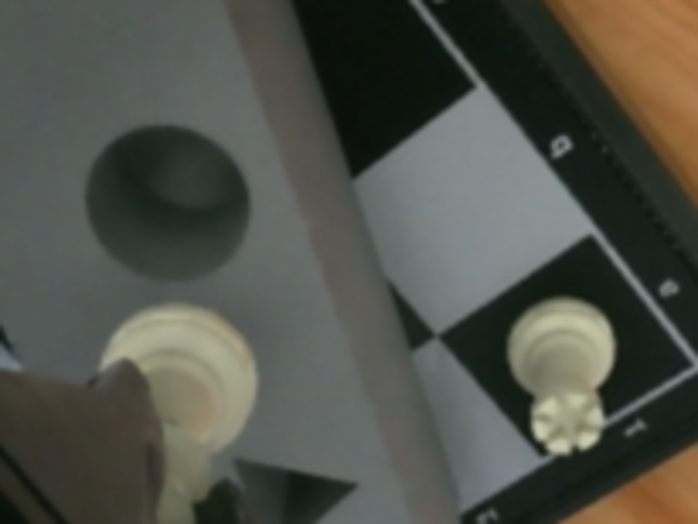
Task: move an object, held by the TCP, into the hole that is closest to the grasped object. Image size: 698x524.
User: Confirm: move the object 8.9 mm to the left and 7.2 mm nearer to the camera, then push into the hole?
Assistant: Not yet. Tilt the object's back end 5 degrees further from the camera, pivoting on its leading end. Then make that move, and guide it straight in.
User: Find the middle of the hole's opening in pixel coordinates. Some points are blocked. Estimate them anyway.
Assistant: (167, 205)
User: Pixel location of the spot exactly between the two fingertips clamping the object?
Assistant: (86, 509)
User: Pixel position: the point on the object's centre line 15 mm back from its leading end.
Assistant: (164, 427)
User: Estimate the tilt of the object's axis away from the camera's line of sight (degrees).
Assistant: 26 degrees
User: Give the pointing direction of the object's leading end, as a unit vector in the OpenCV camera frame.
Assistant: [0.10, -0.50, 0.86]
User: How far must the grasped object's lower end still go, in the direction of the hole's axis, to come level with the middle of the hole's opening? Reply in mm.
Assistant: 30.4 mm
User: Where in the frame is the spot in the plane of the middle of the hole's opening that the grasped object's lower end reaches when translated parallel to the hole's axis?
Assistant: (212, 271)
